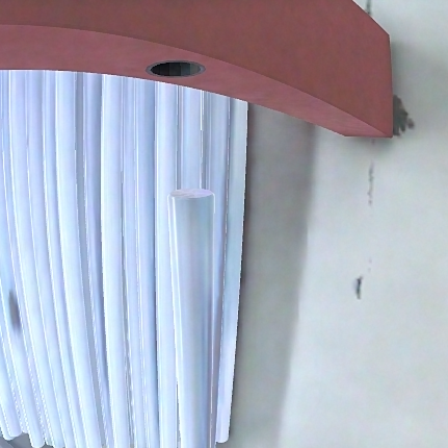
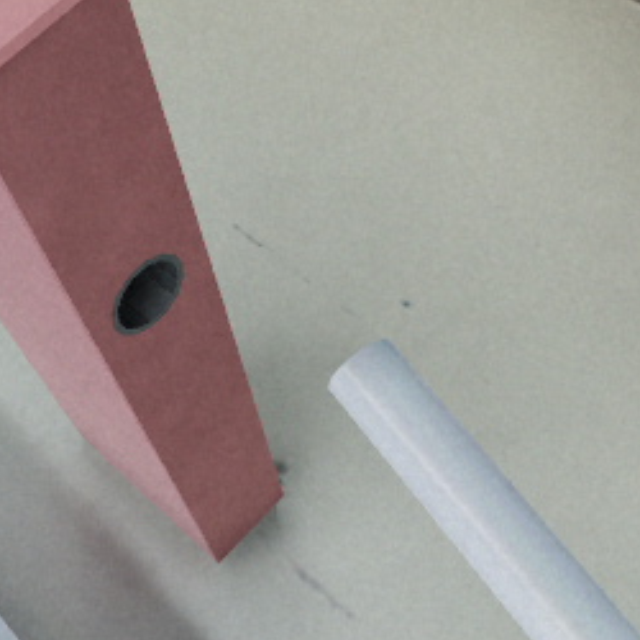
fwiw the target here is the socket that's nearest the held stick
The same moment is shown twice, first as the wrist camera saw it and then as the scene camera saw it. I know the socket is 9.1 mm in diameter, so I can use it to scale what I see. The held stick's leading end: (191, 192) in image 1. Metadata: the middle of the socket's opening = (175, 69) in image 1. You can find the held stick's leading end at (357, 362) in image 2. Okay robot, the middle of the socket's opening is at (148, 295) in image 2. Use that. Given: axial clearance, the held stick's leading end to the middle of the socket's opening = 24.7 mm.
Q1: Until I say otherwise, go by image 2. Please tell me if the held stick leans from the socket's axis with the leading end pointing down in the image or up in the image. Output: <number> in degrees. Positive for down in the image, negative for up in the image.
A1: -13
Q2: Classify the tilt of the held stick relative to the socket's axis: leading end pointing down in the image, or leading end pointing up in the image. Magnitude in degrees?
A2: 13° up
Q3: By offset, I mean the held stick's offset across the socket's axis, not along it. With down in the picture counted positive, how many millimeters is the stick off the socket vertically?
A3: -7.7 mm
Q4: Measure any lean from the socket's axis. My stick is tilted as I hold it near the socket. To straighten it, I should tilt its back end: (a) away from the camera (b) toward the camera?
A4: b
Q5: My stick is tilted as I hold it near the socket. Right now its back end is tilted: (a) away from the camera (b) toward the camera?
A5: a
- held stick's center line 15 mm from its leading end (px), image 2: (455, 481)
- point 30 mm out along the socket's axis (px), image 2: (352, 457)
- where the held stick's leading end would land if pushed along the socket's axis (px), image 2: (187, 237)
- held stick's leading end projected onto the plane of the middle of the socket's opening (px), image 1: (188, 56)
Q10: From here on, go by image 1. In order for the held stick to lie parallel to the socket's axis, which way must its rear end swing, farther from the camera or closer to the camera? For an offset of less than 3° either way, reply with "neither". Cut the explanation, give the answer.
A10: closer
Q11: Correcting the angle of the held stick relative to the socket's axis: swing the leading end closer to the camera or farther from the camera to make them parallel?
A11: farther
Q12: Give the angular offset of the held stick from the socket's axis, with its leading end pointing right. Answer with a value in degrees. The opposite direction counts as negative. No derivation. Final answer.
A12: -1
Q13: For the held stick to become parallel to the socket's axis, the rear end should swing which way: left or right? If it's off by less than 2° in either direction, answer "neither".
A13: neither
